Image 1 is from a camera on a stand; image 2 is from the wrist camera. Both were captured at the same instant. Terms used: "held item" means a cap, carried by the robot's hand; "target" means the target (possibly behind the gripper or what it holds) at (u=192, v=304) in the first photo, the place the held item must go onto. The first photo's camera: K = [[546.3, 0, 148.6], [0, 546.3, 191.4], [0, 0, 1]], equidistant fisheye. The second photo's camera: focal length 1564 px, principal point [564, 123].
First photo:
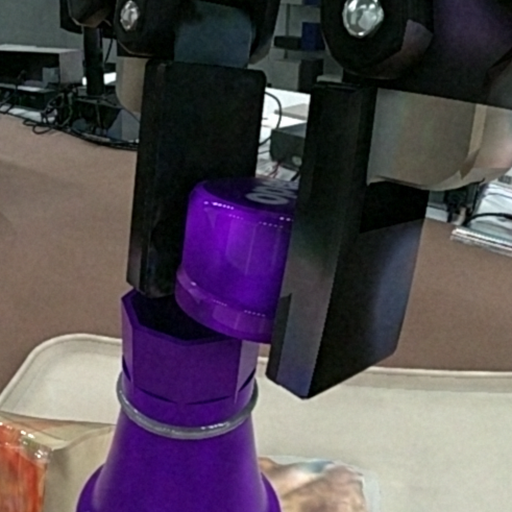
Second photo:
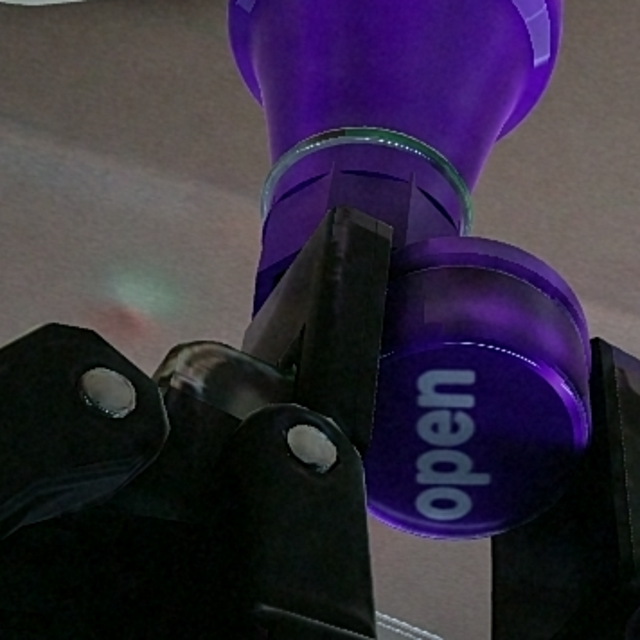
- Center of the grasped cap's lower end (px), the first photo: [266, 301]
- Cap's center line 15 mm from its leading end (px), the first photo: [281, 209]
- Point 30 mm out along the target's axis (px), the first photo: [199, 127]
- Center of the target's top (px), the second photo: [352, 316]
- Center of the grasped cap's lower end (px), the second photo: [460, 346]
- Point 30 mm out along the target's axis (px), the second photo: [321, 525]
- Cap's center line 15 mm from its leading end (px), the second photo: [457, 430]
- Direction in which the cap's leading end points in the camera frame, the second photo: [-0.04, -0.46, 0.89]
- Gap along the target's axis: 3.7 mm
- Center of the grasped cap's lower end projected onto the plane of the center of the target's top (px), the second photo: [461, 323]
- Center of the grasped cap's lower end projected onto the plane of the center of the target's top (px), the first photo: [264, 321]
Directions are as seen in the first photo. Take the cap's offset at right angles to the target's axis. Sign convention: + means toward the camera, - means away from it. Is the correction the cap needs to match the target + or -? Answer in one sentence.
The correction is -.
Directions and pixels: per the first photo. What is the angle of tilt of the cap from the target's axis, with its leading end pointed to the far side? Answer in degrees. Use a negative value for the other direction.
-8
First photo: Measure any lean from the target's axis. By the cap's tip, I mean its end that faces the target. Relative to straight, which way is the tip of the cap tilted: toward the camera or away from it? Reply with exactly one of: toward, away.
toward
